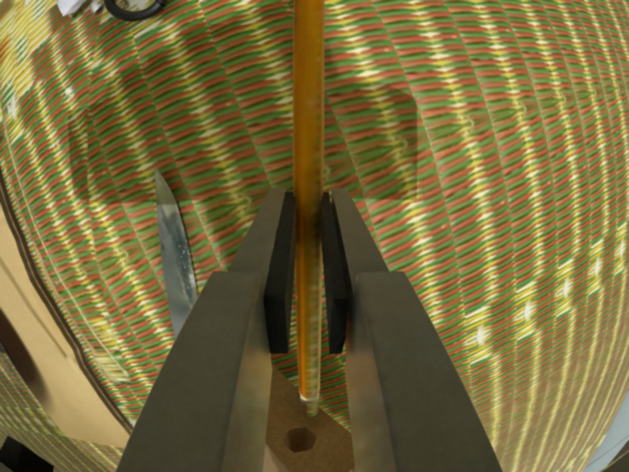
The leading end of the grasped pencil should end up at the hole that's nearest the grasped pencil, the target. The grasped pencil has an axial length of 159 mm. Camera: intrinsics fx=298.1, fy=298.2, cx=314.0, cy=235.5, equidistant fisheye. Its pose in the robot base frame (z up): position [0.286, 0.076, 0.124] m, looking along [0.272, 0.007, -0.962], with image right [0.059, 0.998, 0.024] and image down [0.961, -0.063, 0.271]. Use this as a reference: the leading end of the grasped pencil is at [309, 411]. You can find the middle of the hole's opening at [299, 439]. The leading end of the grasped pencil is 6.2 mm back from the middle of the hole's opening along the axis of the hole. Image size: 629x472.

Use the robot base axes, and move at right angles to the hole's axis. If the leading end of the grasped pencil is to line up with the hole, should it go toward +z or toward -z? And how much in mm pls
10.1 mm +z
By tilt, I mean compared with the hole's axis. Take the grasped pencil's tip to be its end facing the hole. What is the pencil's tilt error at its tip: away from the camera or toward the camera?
The tip is off by 4.0° away from the camera.
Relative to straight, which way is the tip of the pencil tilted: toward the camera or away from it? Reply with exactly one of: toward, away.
away
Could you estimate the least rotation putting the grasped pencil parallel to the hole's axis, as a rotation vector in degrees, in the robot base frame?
[0, -4, 0]
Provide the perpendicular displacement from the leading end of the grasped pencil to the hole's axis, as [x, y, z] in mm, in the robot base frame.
[-0.2, -4.2, 10.1]
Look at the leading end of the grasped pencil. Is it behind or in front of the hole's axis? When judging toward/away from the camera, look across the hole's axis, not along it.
behind
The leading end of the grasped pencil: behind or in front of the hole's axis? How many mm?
9.9 mm behind
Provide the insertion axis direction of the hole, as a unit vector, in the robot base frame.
[1.00, -0.05, 0.00]
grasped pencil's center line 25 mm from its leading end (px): [309, 371]
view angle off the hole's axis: 35.3°
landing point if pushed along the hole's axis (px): [309, 420]
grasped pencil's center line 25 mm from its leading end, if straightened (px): [308, 367]
